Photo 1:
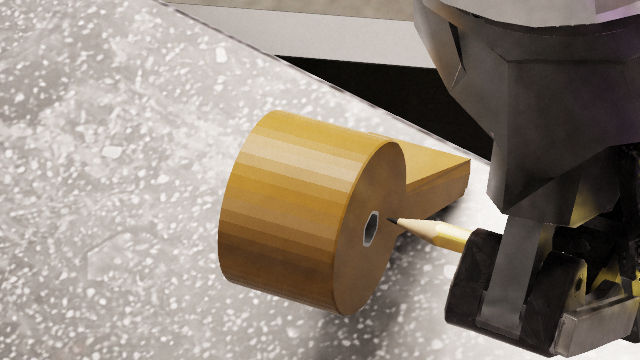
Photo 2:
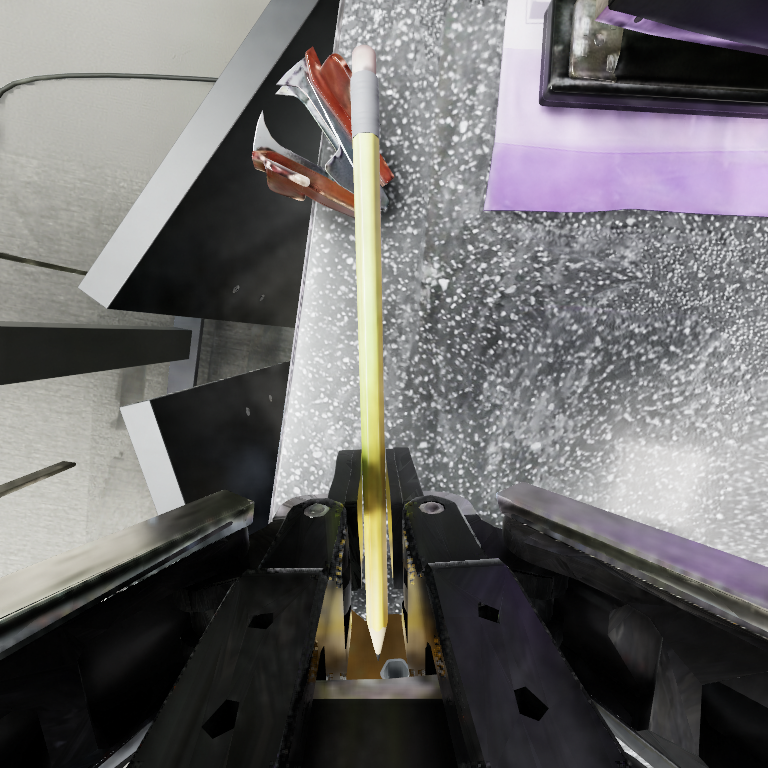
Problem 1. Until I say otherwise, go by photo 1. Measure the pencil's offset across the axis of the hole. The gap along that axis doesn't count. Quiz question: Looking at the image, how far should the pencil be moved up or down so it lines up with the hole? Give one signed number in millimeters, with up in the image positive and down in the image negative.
-3.9 mm

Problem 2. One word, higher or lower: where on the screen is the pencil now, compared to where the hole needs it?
higher

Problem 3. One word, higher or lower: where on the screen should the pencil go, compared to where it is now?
lower

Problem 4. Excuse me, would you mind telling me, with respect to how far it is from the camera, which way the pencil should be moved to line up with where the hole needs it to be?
Nearer the camera
